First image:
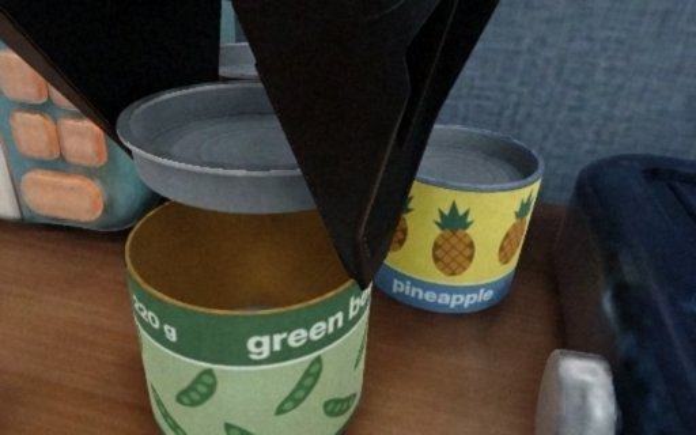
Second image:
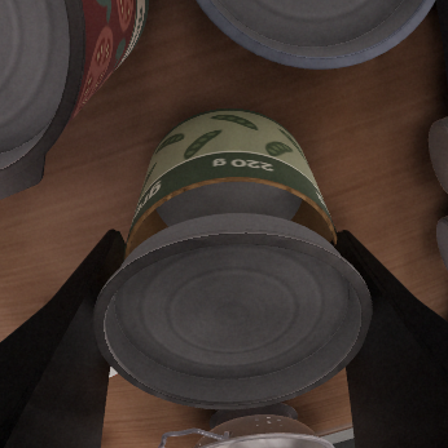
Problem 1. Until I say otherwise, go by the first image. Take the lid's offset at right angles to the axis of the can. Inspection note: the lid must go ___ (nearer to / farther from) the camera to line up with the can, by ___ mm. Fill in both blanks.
Nearer to, 4.5 mm
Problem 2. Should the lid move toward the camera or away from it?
toward
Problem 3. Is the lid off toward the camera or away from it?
away
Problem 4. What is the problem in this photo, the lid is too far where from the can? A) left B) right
B
